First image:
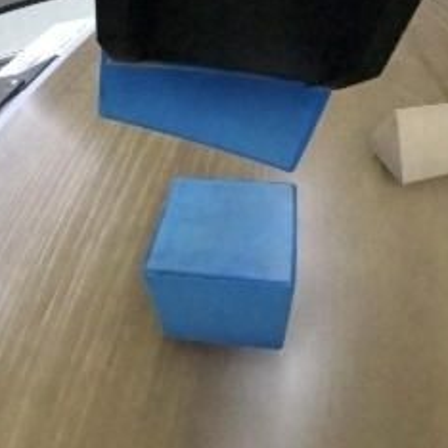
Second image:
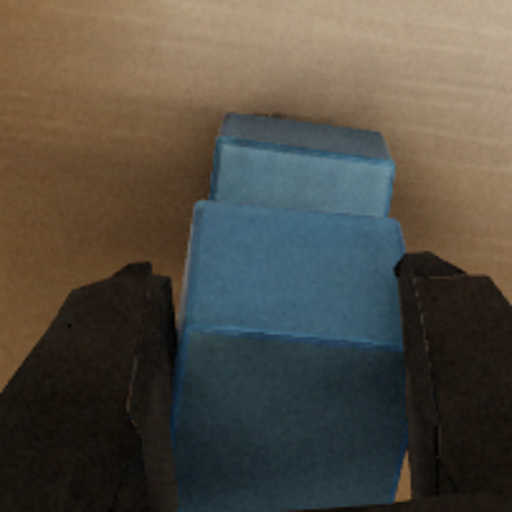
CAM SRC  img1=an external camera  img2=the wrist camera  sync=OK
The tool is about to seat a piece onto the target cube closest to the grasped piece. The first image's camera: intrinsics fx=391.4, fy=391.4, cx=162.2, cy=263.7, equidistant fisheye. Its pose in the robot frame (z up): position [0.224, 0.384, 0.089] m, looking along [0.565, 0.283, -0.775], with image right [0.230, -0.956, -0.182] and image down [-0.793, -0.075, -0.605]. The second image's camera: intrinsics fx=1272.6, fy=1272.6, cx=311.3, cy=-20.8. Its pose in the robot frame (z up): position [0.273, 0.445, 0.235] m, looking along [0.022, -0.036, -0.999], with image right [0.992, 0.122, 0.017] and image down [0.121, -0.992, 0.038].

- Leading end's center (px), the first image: [209, 97]
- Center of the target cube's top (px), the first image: [225, 222]
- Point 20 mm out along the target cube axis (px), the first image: [217, 145]
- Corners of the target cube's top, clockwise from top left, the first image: [171, 174], [297, 179], [296, 286], [138, 273]
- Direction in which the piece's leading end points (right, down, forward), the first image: [-0.15, 0.59, 0.79]
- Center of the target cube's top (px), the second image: [295, 239]
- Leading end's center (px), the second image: [285, 291]
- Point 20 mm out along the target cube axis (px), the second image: [295, 272]
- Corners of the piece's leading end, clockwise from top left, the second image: [193, 194], [403, 217], [370, 382], [171, 362]
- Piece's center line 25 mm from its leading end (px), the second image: [287, 413]
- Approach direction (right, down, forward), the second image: [-0.02, -0.04, 1.00]
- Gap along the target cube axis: 31 mm
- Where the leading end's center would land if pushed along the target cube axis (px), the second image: [285, 238]
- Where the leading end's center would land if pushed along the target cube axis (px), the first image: [224, 227]

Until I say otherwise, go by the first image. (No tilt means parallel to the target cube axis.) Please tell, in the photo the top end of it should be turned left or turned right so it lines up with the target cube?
left

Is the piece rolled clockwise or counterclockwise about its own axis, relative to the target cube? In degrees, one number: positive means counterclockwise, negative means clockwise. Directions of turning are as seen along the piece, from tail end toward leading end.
-1

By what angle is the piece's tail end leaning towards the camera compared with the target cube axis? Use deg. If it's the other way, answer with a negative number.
1

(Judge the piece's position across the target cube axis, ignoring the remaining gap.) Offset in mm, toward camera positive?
2 mm

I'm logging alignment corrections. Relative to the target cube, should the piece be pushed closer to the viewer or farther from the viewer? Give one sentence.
It should be pushed farther from the viewer.

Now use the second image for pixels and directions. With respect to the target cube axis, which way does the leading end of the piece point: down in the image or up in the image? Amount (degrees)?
Up, 19°

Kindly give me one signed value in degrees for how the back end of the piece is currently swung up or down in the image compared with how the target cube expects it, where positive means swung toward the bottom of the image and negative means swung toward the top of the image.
+19°
